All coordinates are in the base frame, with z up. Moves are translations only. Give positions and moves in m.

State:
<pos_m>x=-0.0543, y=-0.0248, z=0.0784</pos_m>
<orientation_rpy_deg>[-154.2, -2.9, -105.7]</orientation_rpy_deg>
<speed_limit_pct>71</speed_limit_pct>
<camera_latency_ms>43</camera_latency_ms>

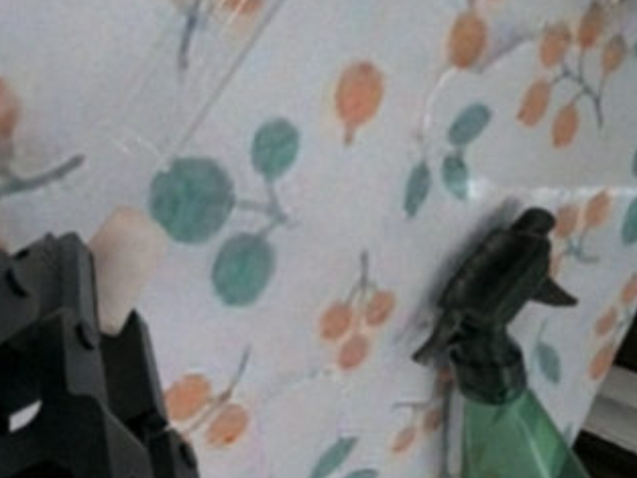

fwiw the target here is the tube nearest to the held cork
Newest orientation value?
[-154.2, -2.9, -105.7]
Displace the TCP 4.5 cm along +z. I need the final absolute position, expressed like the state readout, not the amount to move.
x=-0.0543, y=-0.0248, z=0.1234
